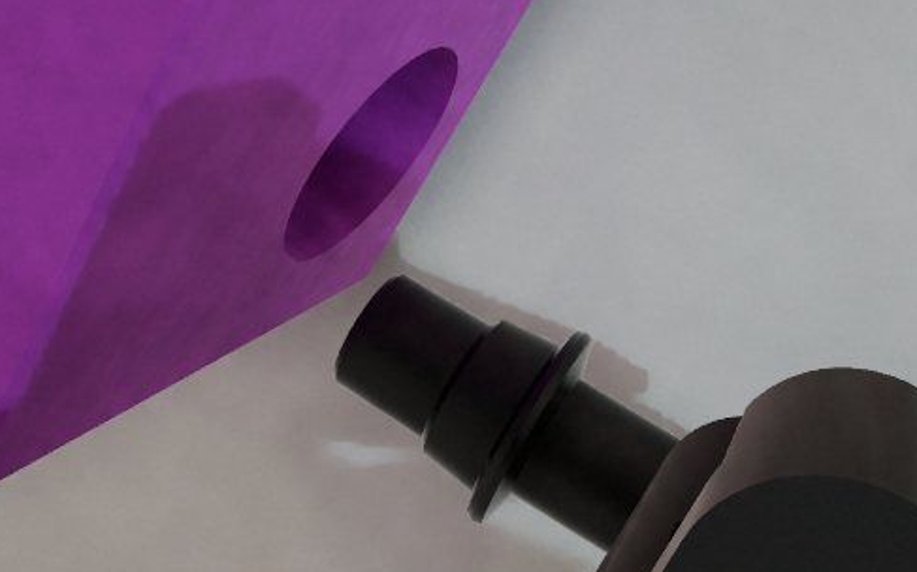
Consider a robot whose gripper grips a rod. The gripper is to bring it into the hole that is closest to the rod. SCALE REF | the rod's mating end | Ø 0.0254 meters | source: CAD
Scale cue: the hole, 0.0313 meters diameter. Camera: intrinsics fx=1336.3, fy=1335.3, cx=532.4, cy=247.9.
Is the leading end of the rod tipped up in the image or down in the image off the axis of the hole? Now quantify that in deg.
down, 7 deg
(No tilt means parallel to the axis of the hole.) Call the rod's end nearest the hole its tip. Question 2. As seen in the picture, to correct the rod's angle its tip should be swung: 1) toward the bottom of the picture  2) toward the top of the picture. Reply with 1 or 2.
2
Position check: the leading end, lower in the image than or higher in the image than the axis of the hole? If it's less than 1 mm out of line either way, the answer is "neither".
lower
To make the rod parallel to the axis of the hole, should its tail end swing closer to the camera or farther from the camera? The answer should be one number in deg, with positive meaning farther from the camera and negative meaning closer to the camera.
-1
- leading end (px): [367, 326]
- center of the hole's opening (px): [374, 156]
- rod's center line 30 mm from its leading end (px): [585, 460]
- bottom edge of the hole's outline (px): [290, 260]
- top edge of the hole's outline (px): [456, 53]
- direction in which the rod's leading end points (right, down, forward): [-0.85, -0.50, 0.14]
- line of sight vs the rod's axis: 78 deg
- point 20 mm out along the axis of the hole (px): [505, 258]
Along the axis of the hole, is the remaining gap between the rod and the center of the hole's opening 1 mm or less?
no
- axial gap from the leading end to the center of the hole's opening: 11.6 mm
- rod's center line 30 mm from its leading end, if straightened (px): [567, 486]
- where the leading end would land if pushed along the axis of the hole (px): [293, 266]
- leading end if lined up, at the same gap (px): [450, 215]
